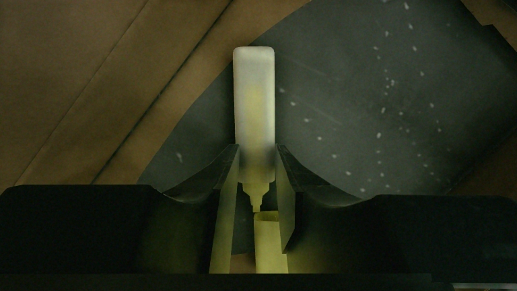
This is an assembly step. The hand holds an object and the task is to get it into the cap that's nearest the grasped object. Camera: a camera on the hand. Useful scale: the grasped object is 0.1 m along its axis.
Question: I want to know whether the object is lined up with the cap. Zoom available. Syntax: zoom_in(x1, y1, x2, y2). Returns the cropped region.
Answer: zoom_in(210, 110, 340, 240)
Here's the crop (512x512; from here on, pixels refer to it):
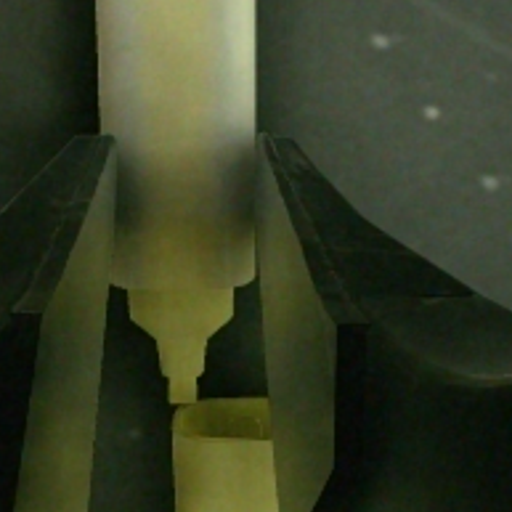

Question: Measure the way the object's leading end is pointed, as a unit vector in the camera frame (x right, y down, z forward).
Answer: [0.01, 0.97, 0.25]

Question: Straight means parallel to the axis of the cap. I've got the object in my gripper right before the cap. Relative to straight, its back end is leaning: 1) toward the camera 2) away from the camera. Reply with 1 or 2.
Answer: 1

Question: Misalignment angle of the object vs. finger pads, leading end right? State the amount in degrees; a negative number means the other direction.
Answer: +1

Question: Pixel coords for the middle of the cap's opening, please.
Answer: (244, 418)

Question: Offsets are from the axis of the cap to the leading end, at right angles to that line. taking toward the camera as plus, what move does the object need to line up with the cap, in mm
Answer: +1.8 mm

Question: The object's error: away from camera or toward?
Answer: Away from the camera.

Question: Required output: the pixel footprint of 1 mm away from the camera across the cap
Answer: 2.8

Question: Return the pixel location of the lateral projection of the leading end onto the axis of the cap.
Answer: (244, 405)

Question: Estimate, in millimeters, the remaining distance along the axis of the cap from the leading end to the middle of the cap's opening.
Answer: 2.2 mm

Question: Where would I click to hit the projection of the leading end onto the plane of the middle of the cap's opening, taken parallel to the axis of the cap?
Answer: (183, 414)

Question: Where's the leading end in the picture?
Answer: (182, 402)
